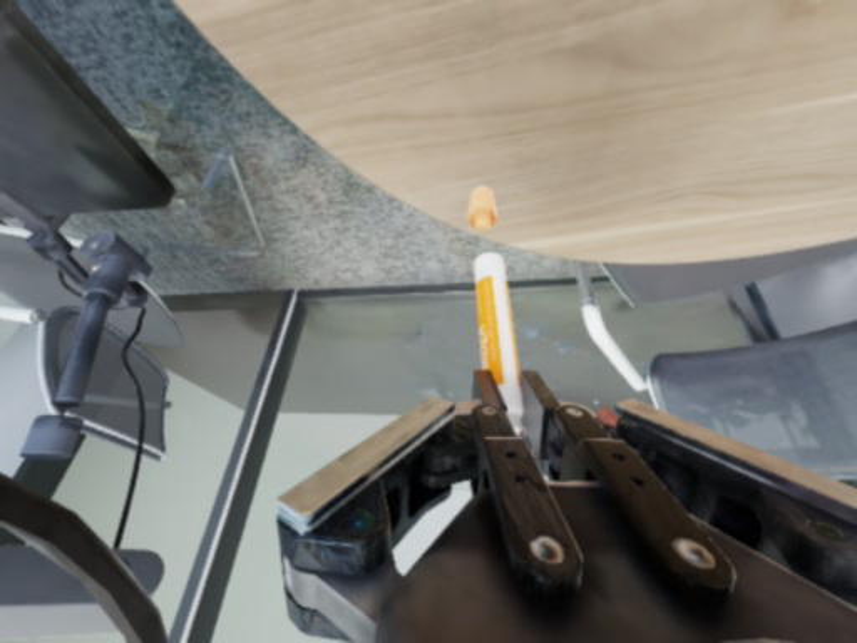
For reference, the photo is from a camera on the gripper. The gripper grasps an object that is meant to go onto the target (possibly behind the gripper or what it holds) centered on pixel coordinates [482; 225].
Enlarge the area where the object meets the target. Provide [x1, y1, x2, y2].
[420, 160, 590, 330]
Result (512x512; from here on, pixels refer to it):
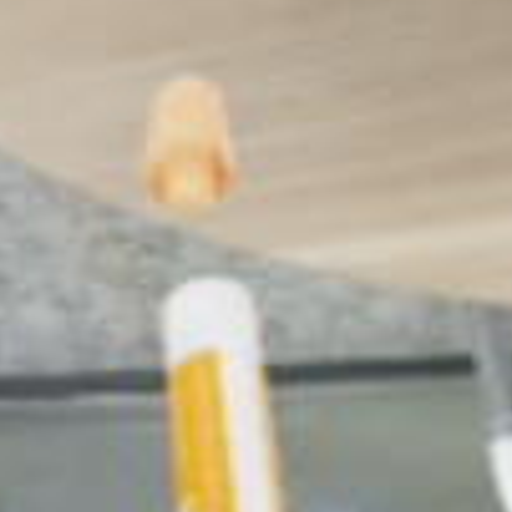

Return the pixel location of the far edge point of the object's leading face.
[208, 336]

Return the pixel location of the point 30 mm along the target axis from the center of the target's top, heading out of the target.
[191, 302]

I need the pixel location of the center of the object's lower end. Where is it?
[207, 308]

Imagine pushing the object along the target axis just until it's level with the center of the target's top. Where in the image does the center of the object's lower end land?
[204, 185]

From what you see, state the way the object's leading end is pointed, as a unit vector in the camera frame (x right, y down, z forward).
[0.01, -0.84, 0.54]

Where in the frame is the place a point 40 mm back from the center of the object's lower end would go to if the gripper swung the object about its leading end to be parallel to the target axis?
[212, 482]

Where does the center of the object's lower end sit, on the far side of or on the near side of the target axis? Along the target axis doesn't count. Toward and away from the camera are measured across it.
Near side

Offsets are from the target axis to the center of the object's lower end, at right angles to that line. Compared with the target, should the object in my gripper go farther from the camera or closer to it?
It should go farther from the camera.

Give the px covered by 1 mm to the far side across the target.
3.5

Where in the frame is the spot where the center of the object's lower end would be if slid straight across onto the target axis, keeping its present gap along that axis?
[191, 316]

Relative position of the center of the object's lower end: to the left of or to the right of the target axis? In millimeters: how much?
Right, 3.2 mm

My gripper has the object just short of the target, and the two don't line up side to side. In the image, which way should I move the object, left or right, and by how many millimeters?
Left, 3.2 mm

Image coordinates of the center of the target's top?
[189, 194]

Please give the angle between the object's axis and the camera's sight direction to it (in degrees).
48 degrees
